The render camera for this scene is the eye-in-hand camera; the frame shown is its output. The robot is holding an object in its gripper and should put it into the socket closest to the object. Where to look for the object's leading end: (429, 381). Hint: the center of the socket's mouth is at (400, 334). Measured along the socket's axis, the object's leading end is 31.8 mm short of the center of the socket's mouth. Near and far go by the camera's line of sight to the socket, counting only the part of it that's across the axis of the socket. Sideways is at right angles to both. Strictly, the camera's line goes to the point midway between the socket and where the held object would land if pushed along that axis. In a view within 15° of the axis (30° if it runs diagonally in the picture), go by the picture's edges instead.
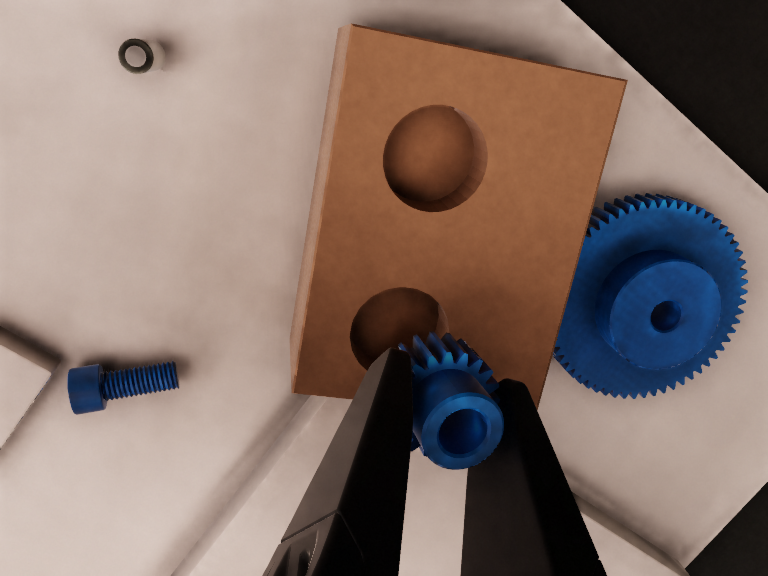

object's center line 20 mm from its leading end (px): (463, 431)
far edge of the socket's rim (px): (418, 375)
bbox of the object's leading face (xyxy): [376, 331, 480, 430]
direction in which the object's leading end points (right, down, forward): [-0.24, -0.31, 0.92]
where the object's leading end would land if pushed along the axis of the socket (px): (403, 324)
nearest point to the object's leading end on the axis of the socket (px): (425, 393)
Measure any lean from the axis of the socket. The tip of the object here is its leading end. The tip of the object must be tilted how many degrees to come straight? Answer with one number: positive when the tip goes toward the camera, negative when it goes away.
-2.6°
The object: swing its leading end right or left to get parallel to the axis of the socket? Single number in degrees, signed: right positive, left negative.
5.3
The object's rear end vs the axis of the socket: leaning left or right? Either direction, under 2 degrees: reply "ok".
right
